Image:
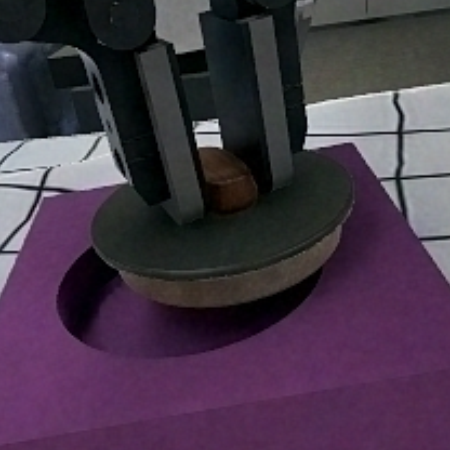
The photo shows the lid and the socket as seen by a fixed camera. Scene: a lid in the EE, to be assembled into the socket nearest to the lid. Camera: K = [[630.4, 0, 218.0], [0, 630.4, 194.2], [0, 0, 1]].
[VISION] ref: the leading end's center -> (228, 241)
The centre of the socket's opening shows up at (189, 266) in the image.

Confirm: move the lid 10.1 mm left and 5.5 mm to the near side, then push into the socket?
Yes. It's already straight, so go ahead.

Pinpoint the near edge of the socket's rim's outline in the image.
(202, 352)

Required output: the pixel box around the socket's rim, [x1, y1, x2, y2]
[56, 202, 323, 358]

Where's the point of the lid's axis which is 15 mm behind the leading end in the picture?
(216, 184)

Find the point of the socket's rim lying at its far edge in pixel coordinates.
(180, 207)

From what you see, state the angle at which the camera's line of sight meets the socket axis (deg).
58

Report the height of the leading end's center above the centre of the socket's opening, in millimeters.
1.1

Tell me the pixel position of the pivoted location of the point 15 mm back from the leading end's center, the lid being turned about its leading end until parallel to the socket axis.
(217, 184)

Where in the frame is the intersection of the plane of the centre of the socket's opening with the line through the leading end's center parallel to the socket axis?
(229, 245)
